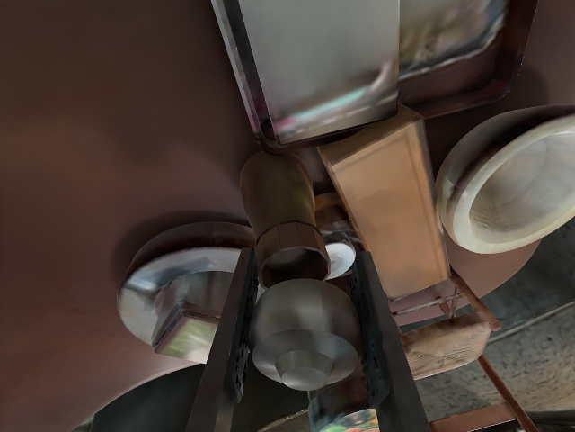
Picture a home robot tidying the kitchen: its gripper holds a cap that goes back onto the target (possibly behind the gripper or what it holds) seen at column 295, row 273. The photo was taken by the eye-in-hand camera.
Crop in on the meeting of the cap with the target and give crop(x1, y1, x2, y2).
crop(170, 202, 400, 432)
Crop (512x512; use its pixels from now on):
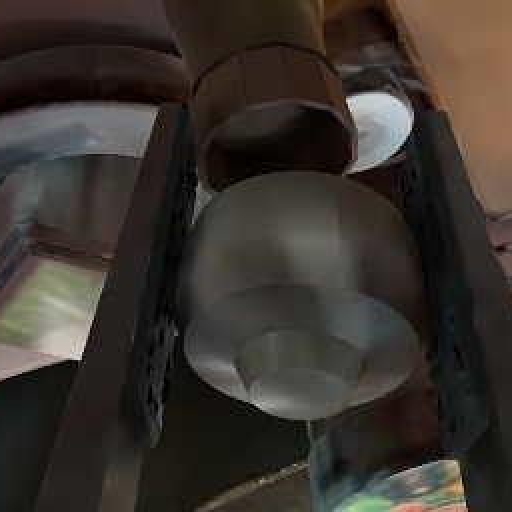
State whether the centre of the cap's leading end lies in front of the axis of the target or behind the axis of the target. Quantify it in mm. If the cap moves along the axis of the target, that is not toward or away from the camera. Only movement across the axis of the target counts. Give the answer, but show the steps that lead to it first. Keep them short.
Leading end at (299, 247), target at (278, 159)
Gap along the axis ≈ 24.1 mm
Pushed straight on, it lands at (278, 151)
Its miss has a component of 8.8 px toward the viewer
Scale that way ≈ 3.05 px/mm
Offset = 8.8 / 3.05 = 2.9 mm
Answer: 2.9 mm in front
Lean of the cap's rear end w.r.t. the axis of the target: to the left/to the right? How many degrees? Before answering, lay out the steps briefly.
Leading end at (299, 247)
20 mm back along its center line: (300, 354)
If it were straight, that would be at (324, 356)
The difference has a component of 22.9 px to the left
At about 6.27 px/mm, that's 22.9 / 6.27 = 3.7 mm
Its rear end leans asin(3.7 / 20) = 11° that way, so its leading end points to the right
Answer: 11° left
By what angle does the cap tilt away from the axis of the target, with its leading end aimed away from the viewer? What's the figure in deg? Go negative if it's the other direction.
5
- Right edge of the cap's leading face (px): (412, 239)
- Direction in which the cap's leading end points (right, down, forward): [0.05, -0.55, 0.83]
